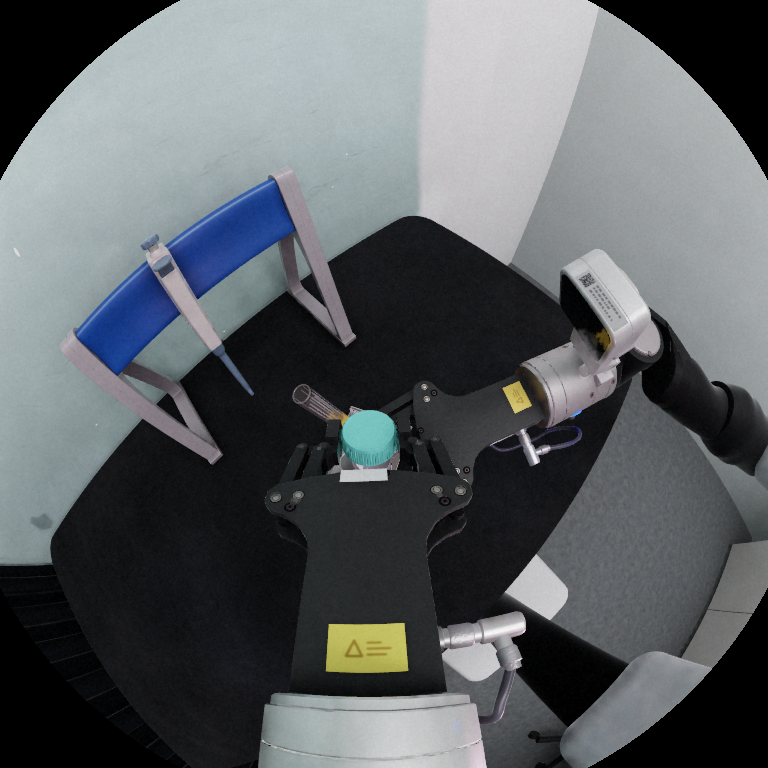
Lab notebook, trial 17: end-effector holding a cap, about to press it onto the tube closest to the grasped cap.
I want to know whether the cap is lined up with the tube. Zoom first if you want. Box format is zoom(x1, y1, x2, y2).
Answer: zoom(310, 400, 420, 510)
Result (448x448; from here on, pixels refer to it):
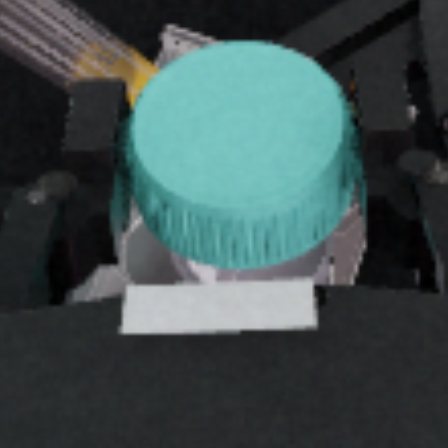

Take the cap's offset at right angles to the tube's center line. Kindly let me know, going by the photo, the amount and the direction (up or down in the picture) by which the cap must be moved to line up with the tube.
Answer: Down, 5.4 mm

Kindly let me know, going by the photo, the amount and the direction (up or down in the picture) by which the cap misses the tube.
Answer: Up, 5.4 mm

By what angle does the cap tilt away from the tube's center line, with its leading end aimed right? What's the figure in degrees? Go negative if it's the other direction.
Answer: 2

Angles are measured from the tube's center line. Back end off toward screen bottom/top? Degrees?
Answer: Toward screen top, 24°

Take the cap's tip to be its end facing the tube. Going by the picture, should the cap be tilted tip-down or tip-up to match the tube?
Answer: tip-up
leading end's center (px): (243, 175)
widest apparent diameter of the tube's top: 167 px
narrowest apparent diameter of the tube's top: 162 px
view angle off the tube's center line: 10°
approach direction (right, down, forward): [0.00, 0.39, 0.92]
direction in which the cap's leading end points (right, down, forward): [0.03, 0.73, 0.68]
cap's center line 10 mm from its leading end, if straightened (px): (240, 161)
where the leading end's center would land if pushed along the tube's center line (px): (249, 200)
